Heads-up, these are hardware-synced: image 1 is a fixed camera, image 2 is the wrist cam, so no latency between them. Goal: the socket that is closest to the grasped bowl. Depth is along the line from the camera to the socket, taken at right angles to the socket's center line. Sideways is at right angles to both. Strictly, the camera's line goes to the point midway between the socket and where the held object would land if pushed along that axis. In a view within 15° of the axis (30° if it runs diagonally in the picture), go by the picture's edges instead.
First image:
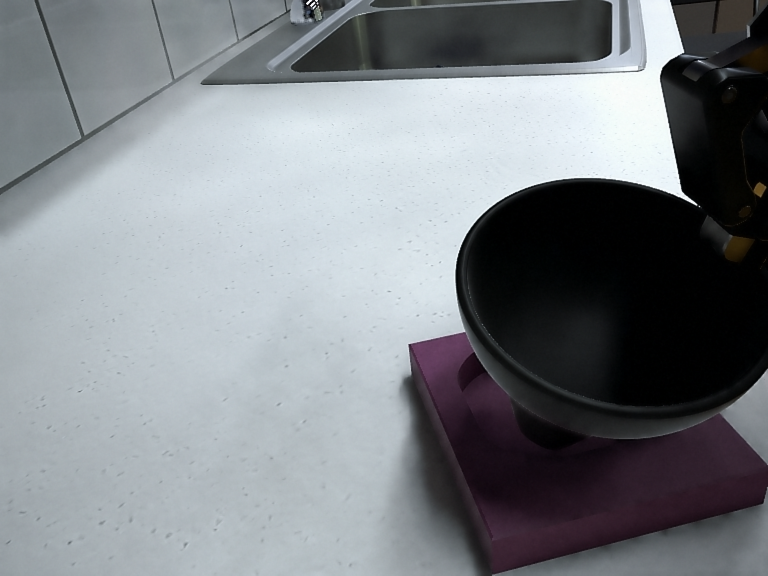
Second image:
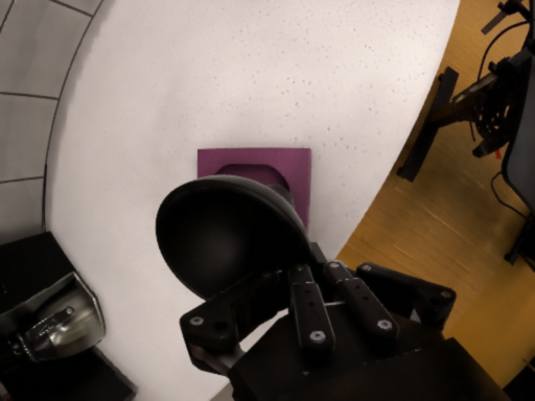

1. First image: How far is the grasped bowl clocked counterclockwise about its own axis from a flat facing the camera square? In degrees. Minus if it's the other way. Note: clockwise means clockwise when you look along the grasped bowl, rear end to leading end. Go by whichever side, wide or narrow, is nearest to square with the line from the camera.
34

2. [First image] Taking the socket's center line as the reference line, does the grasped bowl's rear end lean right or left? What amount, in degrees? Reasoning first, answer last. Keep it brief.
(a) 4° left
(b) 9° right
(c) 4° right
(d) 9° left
Leading end at (582, 371)
50 mm back along its center line: (606, 300)
If it were straight, that would be at (587, 277)
The difference has a component of 19.5 px right
At about 2.57 px/mm, that's 19.5 / 2.57 = 7.6 mm
Its rear end leans asin(7.6 / 50) = 9° that way, so its leading end points left
Final answer: b

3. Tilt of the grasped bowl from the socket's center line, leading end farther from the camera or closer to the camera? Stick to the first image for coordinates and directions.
farther

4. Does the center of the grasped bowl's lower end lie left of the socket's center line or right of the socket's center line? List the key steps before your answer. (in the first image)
Leading end at (582, 371), socket at (555, 387)
Gap along the axis ≈ 12.0 mm
Pushed straight in, it lands at (581, 392)
Its miss has a component of 26.7 px right
Scale that way ≈ 2.23 px/mm
Offset = 26.7 / 2.23 = 12.0 mm
Final answer: right
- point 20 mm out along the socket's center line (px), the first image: (555, 353)
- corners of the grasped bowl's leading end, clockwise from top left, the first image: (483, 319), (630, 300), (695, 431), (526, 456)
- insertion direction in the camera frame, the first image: [0.11, 0.84, 0.53]
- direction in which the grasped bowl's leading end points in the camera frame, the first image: [0.01, 0.66, 0.75]
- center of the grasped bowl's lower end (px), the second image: (251, 218)
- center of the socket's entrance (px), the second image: (246, 207)
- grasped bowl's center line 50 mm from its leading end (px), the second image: (231, 251)
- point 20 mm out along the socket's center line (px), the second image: (238, 211)
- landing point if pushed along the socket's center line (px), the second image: (256, 215)
